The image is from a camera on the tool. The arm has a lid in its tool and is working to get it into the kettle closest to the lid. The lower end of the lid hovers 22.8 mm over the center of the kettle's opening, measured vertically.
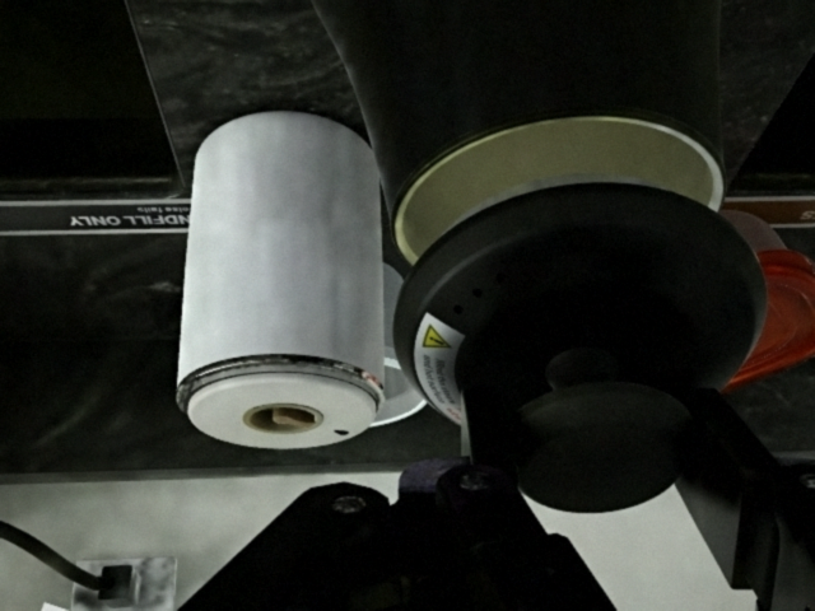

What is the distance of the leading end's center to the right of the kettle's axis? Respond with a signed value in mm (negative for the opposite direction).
1
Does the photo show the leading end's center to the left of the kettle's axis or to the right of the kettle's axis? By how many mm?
1 mm right
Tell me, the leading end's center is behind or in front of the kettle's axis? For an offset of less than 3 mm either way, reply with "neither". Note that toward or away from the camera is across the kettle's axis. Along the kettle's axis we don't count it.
In front
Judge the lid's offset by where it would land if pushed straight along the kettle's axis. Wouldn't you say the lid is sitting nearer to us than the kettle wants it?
Yes
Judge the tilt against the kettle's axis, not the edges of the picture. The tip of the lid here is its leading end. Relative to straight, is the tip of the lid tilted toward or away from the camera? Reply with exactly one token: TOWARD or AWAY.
AWAY
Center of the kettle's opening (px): [555, 223]
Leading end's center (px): [568, 293]
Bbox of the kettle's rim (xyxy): [402, 122, 714, 296]
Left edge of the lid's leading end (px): [420, 317]
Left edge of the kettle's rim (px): [405, 248]
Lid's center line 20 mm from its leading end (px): [580, 360]
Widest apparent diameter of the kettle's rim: 315 px
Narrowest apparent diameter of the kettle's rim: 169 px
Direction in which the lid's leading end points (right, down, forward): [0.01, -0.72, 0.70]
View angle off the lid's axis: 46°
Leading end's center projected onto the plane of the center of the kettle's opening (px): [555, 210]
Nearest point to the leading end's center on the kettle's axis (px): [567, 305]
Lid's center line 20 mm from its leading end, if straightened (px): [580, 374]
